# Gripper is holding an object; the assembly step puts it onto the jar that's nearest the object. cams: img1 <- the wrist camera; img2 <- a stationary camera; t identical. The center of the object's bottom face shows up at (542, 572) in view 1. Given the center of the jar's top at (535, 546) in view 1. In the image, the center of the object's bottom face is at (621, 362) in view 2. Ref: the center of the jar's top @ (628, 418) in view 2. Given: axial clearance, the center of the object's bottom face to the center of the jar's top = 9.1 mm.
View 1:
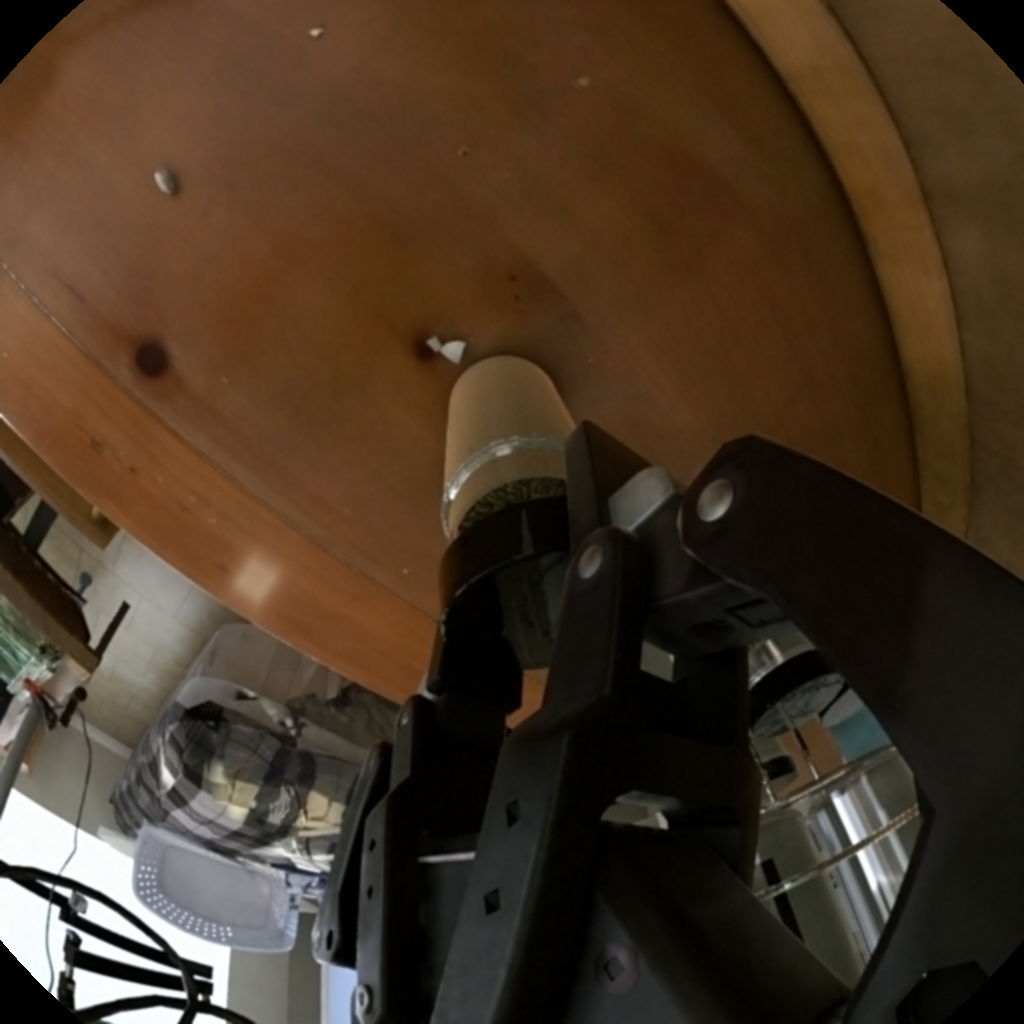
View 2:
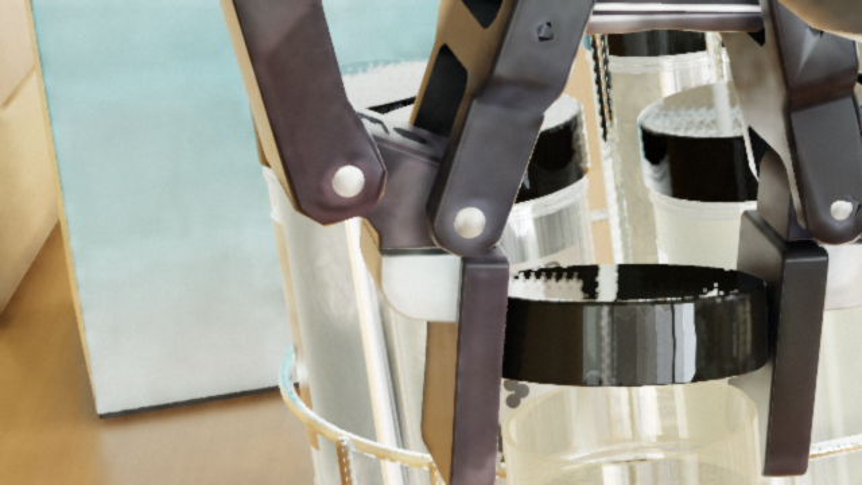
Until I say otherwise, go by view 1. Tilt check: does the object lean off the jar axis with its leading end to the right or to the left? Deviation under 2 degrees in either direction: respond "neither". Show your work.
Leading end at (542, 572)
10 mm back along its center line: (551, 611)
If it were straight, that would be at (549, 605)
The difference has a component of 1.1 px to the right
At about 5.02 px/mm, that's 1.1 / 5.02 = 0.2 mm
Its rear end leans asin(0.2 / 10) = 1° that way, so its leading end points to the left
Final answer: neither

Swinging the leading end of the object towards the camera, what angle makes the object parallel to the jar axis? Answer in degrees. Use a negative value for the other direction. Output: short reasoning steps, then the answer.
If it were straight, the object would be seen about 43° from end-on
It's seen about 54° from end-on
Its rear end leans 54 - 43 = 11° further from the camera, so its leading end points nearer to the camera
Final answer: -11
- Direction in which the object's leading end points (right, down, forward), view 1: [-0.15, -0.69, 0.70]
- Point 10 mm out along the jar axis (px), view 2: (622, 357)
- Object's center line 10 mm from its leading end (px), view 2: (620, 298)
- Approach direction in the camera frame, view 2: [0.11, 0.95, 0.28]
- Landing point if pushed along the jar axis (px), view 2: (626, 418)
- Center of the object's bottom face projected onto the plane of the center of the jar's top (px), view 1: (536, 546)
